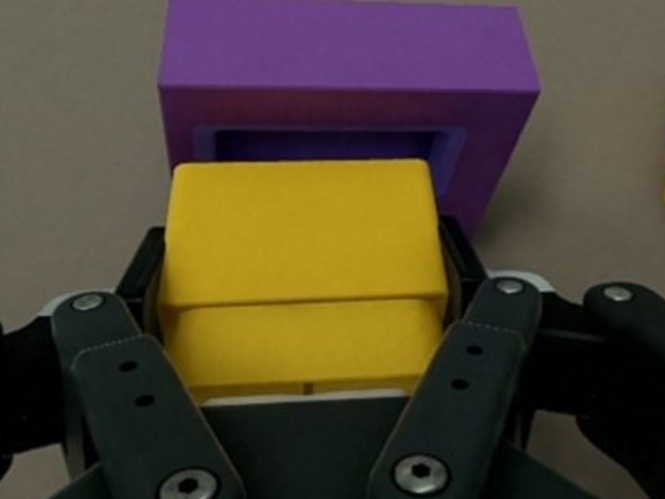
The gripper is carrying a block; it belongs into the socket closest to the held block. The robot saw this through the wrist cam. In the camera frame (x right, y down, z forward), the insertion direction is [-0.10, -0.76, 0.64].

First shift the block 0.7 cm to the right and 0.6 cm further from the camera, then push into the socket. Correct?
No. Tilt the block's tail end 9° further from the camera, pivoting on its leading end. Roll it 2° clockwise, as seen from its tail end. Then make that move, and guide it straight in.
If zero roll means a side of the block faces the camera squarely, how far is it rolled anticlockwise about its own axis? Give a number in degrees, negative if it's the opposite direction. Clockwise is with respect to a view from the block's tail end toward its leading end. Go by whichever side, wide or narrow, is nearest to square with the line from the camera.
-1
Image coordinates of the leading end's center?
(303, 201)
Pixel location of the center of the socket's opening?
(329, 164)
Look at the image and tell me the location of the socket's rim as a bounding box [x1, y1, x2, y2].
[210, 130, 451, 195]
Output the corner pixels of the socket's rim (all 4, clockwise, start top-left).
(210, 130), (451, 131), (430, 194), (214, 195)
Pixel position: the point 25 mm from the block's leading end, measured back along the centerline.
(305, 284)
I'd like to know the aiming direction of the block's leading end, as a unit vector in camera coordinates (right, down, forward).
[-0.10, -0.65, 0.76]
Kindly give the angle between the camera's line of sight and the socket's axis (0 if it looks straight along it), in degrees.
56
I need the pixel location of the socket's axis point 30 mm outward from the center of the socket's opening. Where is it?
(334, 264)
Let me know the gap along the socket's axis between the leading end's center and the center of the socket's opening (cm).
1.5
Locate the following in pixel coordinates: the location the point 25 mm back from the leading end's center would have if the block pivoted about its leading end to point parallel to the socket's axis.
(306, 293)
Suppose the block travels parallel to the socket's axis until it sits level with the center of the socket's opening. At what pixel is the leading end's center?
(302, 153)
